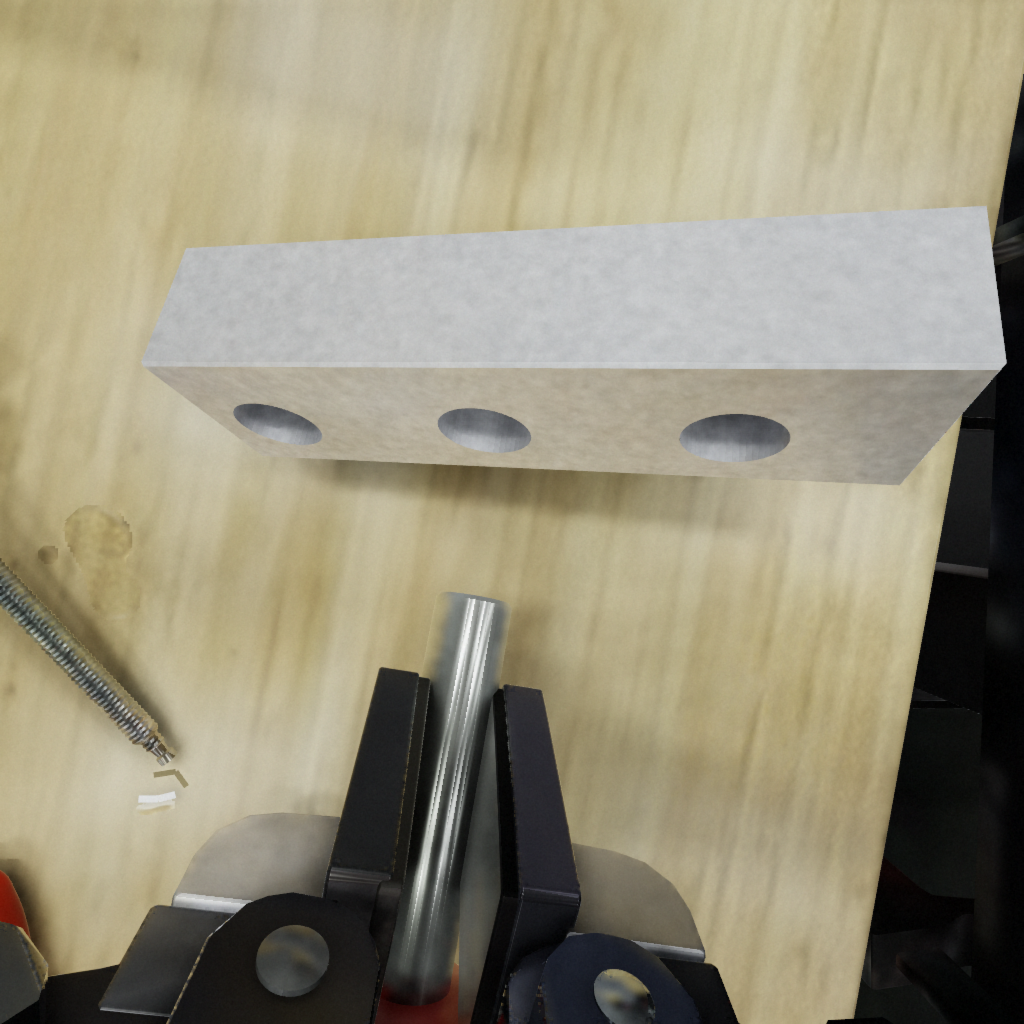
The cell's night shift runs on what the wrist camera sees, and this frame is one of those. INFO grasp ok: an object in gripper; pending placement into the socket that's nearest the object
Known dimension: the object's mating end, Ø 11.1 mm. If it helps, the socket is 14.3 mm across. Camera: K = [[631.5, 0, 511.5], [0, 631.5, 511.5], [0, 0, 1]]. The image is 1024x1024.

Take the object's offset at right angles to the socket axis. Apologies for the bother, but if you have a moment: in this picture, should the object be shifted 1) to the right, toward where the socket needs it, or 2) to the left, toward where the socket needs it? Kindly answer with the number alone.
2
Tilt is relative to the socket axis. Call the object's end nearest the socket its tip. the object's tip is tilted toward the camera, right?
yes
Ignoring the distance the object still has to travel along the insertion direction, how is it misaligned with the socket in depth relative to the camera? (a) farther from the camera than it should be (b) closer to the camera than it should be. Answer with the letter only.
a
